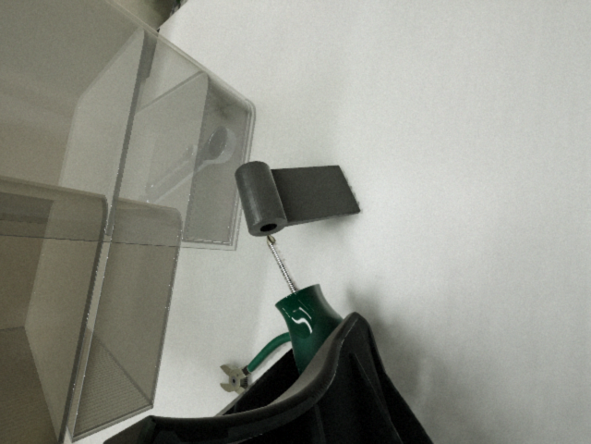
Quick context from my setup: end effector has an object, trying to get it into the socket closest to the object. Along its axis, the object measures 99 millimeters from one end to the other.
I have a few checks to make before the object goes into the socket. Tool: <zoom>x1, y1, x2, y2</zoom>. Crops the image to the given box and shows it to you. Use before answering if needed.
<zoom>220, 210, 320, 310</zoom>
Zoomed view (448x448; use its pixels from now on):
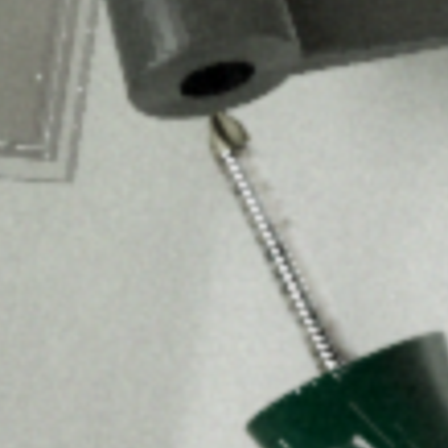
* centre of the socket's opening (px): (217, 79)
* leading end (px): (214, 113)
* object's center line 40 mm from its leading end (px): (340, 373)
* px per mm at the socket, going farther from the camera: 2.9
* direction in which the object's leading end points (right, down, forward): [-0.45, -0.82, 0.34]
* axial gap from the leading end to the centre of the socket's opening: 2.2 mm
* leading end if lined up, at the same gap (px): (221, 93)
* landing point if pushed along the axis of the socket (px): (210, 99)
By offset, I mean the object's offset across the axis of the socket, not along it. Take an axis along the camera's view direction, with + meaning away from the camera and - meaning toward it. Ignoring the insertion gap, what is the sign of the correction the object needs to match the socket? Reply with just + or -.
-
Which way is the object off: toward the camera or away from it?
Away from the camera, 6.2 mm.
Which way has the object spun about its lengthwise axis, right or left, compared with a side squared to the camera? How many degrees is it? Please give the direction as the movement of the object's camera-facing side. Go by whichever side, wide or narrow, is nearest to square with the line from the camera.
Can't tell exactly from this view: somewhere between 4° right and 48° right. I'd look again from closer, or from another side.
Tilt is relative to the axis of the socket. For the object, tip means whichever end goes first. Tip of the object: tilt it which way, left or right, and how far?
9° to the right
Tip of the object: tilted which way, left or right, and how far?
9° to the left
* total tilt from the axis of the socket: 10°
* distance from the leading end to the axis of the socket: 6.4 mm
